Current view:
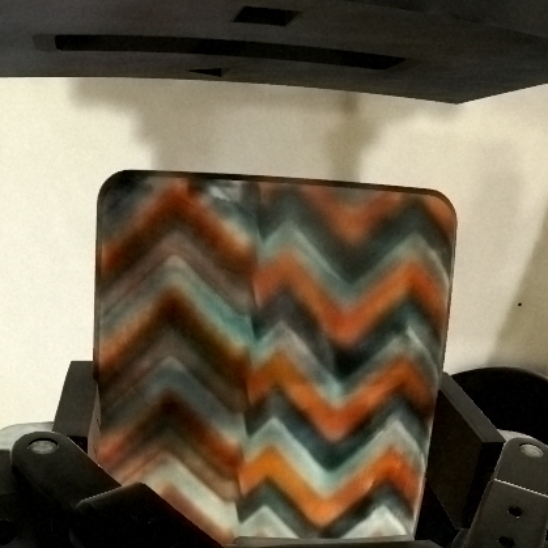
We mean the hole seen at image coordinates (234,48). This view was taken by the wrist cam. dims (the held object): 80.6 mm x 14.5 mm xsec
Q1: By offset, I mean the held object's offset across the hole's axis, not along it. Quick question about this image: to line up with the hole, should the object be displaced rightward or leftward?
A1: It should be displaced leftward.
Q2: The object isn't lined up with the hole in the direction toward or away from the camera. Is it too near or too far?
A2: Too near
